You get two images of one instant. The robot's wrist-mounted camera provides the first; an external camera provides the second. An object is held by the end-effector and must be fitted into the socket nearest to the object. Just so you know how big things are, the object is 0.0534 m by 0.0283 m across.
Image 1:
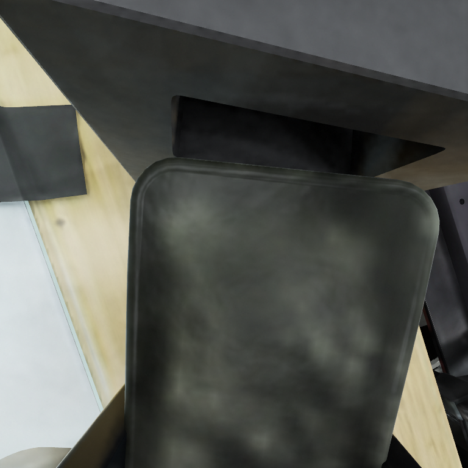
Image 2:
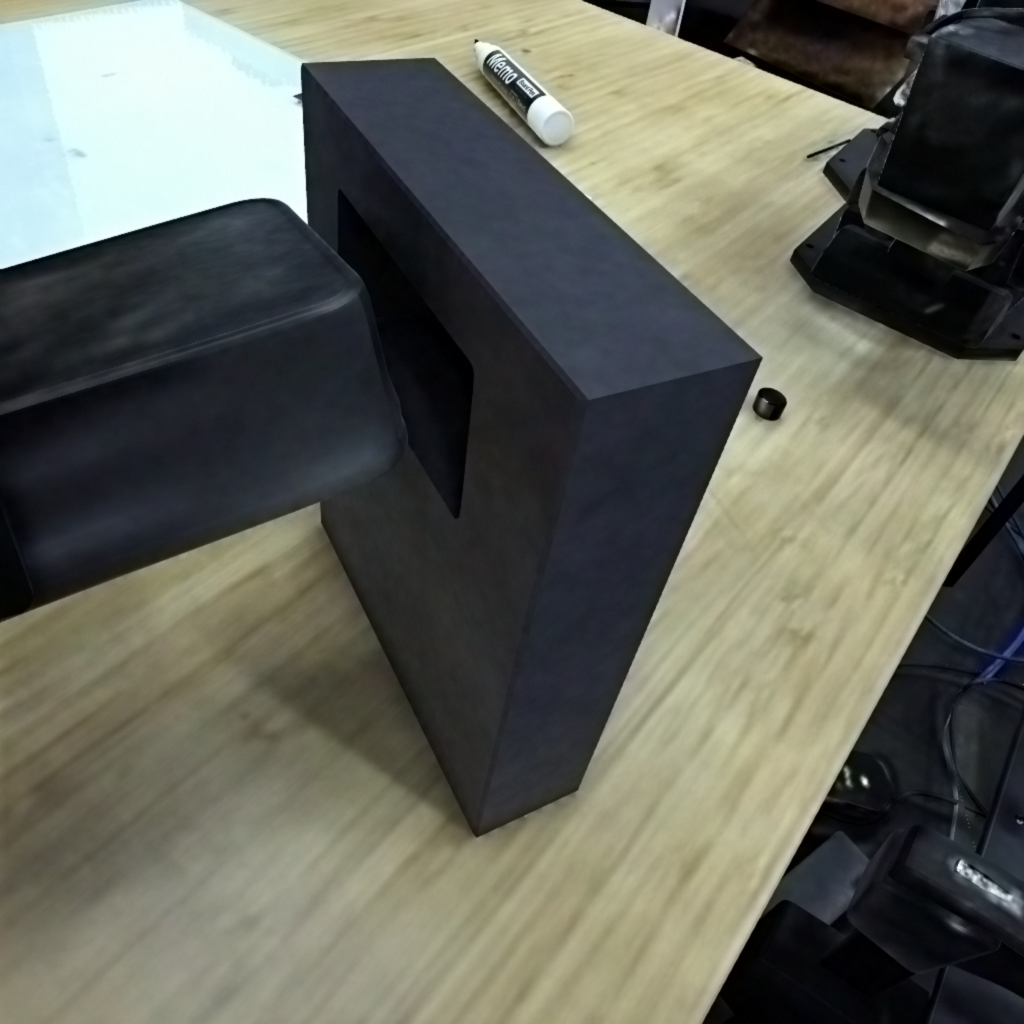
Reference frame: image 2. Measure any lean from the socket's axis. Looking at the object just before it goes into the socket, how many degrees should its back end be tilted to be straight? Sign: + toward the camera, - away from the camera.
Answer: +5°
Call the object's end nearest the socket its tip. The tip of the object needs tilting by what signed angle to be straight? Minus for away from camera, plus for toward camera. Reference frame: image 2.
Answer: -5°
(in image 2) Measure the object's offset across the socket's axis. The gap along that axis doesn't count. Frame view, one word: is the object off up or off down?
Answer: up
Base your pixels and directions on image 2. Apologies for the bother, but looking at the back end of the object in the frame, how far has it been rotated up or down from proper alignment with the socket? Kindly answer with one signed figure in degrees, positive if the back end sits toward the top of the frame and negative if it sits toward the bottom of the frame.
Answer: -8°
